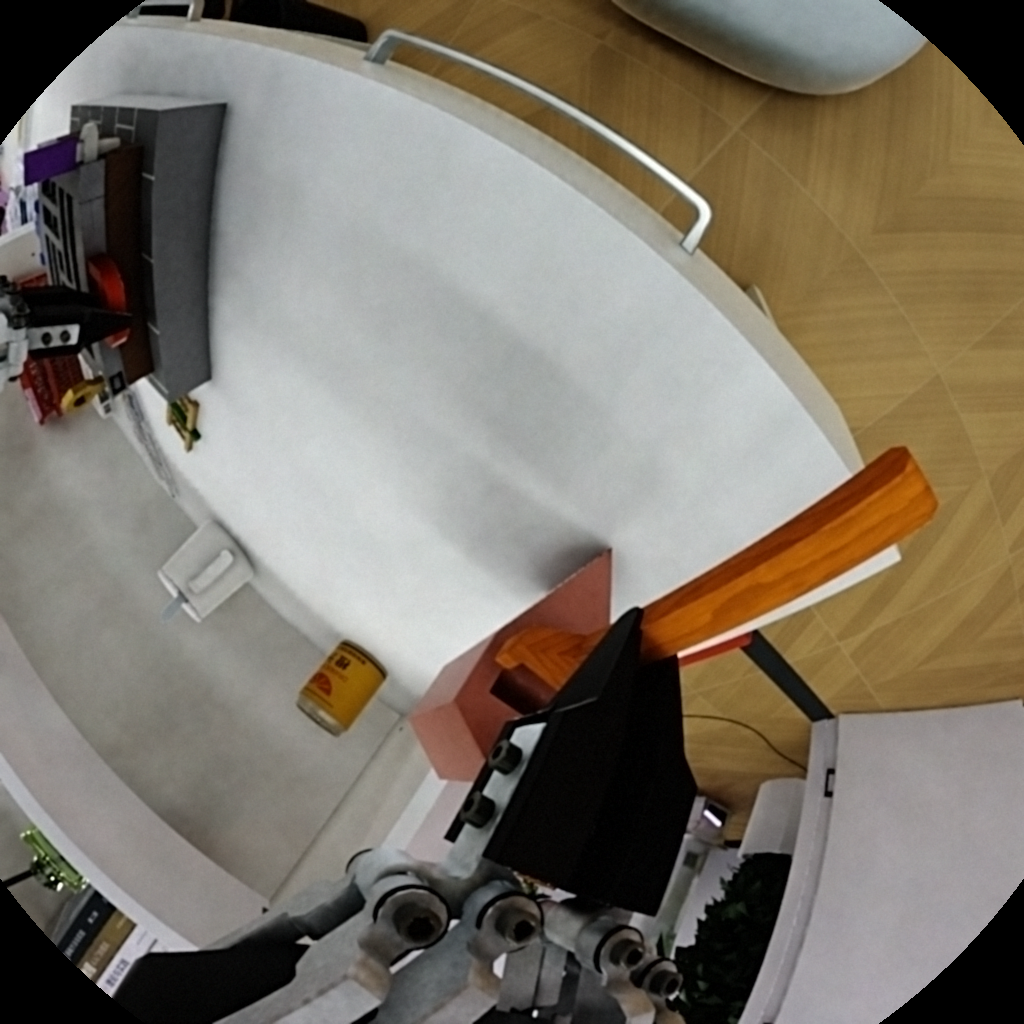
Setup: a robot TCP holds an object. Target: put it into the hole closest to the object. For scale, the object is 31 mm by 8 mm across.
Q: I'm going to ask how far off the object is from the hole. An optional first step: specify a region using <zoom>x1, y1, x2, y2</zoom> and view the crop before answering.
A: <zoom>310, 410, 900, 1000</zoom>
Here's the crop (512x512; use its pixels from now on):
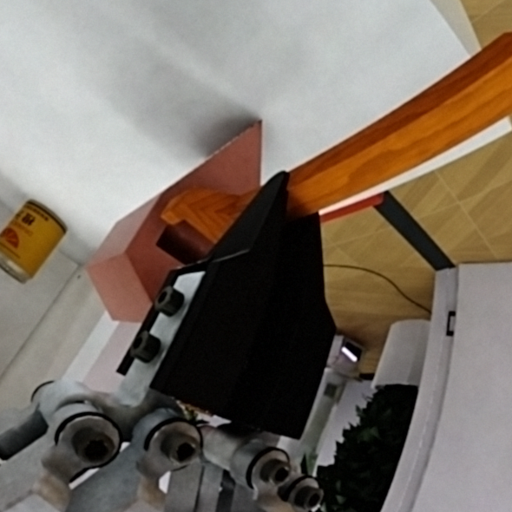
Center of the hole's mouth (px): (197, 258)
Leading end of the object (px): (198, 234)
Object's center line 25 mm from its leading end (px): (239, 218)
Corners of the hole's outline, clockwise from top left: (168, 222), (235, 269), (225, 291), (155, 244)
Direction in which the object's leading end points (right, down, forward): [-0.45, 0.50, 0.74]

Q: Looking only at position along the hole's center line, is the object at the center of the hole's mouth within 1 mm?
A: No
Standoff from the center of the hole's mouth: 7.5 mm
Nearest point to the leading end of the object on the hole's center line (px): (208, 255)
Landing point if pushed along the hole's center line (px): (188, 238)
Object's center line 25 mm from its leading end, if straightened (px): (240, 217)

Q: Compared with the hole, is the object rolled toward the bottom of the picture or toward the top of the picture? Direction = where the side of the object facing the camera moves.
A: Up

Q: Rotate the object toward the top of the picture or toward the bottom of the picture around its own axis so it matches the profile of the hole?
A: Down

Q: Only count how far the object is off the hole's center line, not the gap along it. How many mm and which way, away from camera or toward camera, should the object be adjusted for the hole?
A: 1.0 mm away from the camera.

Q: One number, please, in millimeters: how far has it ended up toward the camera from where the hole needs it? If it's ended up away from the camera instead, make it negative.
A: +1.0 mm

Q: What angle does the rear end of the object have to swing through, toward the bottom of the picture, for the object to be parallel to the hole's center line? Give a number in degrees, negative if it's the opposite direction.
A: 0

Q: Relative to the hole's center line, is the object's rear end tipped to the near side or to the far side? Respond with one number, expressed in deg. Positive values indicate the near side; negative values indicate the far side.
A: 1

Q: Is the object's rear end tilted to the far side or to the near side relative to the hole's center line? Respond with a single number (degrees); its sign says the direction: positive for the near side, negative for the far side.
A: 1

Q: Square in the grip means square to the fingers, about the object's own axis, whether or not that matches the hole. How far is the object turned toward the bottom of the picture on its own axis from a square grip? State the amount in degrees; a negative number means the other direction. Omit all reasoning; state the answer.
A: -5
